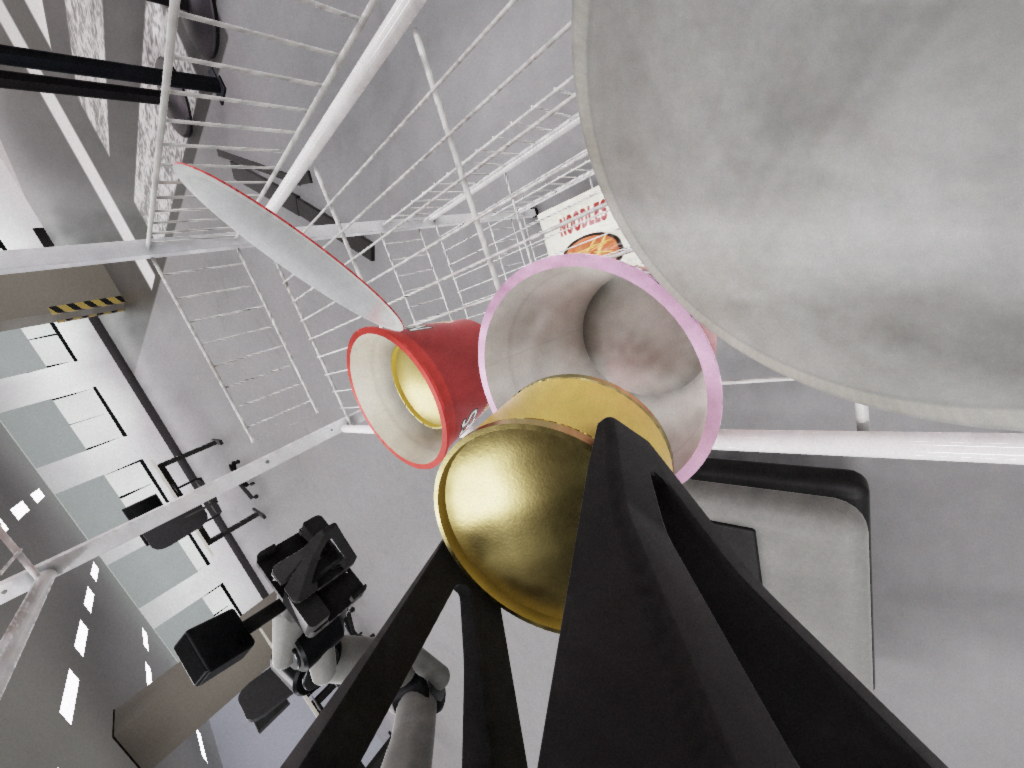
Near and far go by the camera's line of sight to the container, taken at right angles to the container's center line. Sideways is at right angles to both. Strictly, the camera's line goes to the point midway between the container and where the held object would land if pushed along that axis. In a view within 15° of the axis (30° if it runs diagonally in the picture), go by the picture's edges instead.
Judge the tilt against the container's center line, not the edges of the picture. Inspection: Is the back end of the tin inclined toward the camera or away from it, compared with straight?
The back end is inclined 14° toward the camera.

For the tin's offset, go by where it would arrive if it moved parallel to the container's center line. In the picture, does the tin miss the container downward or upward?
It misses downward in the picture.

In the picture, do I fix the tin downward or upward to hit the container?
Fix it upward in the picture.

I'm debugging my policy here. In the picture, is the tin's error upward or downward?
Downward
